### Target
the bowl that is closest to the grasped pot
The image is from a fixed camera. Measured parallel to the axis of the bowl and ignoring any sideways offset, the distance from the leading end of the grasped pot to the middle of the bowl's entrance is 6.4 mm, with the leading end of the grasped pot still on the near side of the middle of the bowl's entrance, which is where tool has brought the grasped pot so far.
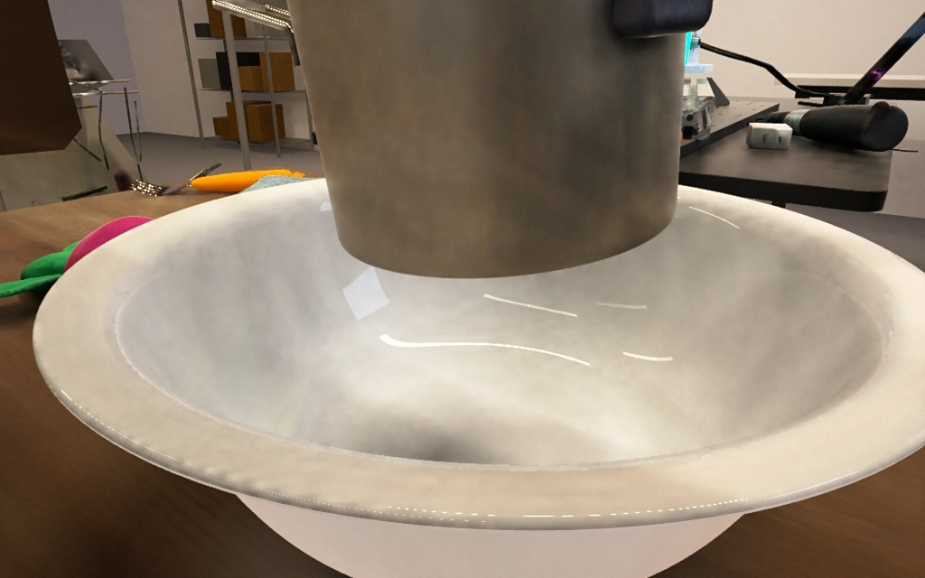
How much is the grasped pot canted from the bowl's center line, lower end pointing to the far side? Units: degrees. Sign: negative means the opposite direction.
3
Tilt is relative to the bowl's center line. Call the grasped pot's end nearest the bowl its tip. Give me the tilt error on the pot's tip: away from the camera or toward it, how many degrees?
Away from the camera, 3°
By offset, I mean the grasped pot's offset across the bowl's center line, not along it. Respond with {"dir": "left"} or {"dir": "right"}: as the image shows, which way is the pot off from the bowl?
{"dir": "right"}
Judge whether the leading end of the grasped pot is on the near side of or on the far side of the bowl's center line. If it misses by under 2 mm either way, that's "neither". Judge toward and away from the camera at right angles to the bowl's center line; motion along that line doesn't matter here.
neither
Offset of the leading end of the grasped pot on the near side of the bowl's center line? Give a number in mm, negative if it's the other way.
-1
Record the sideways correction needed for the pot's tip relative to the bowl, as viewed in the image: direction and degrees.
Left, 6°
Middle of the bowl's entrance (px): [488, 237]
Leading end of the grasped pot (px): [502, 214]
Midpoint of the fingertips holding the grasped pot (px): [643, 32]
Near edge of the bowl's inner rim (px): [473, 470]
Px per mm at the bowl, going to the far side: 1.1
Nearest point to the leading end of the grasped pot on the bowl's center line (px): [488, 215]
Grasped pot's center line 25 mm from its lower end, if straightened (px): [505, 121]
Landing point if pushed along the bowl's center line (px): [501, 237]
